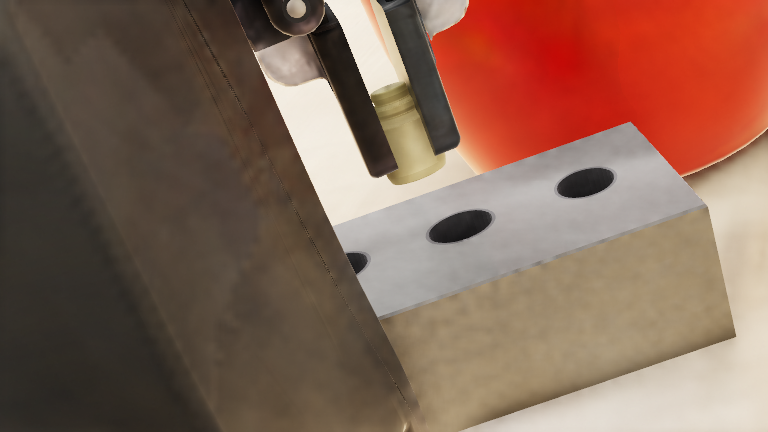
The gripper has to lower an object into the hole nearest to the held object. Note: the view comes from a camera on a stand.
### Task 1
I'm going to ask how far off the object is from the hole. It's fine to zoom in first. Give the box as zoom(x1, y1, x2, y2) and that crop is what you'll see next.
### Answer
zoom(320, 0, 590, 270)
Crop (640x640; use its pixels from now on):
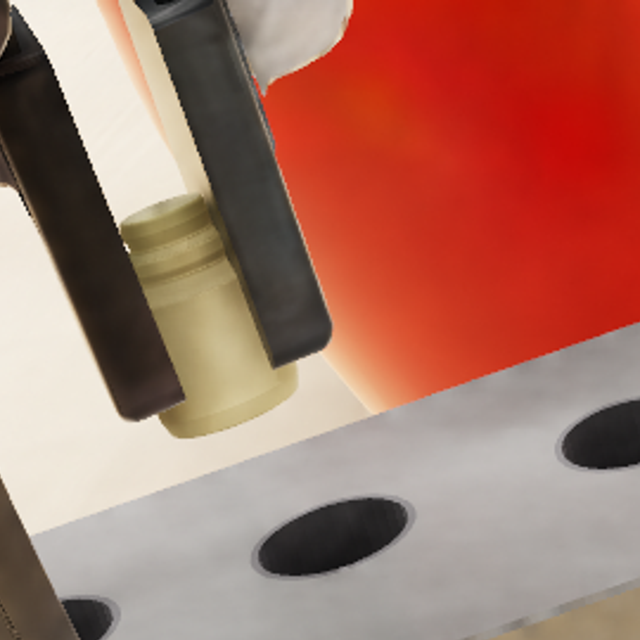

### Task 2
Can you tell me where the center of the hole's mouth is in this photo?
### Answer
[332, 536]

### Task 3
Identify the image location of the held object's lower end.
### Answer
[235, 413]

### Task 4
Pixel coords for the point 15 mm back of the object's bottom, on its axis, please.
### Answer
[183, 274]

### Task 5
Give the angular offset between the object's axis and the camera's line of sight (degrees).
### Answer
74.0

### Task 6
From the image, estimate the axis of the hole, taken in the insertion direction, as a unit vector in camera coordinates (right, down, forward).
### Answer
[0.32, 0.84, 0.43]

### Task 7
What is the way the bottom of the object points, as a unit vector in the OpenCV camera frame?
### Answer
[0.34, 0.89, 0.30]

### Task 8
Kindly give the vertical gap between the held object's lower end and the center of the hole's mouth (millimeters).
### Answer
13

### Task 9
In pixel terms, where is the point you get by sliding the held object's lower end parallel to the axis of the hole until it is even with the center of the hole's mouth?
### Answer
[272, 520]

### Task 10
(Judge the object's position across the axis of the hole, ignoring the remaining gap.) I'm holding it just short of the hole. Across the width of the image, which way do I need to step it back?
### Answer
To the right.

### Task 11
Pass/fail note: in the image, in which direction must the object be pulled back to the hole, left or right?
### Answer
Right

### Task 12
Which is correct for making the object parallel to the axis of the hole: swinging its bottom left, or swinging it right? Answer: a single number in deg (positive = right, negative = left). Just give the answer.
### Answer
-1.2

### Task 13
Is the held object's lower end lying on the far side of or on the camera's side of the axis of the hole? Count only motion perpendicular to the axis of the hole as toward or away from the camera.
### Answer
far side

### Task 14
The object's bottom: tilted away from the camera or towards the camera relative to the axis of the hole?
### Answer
towards
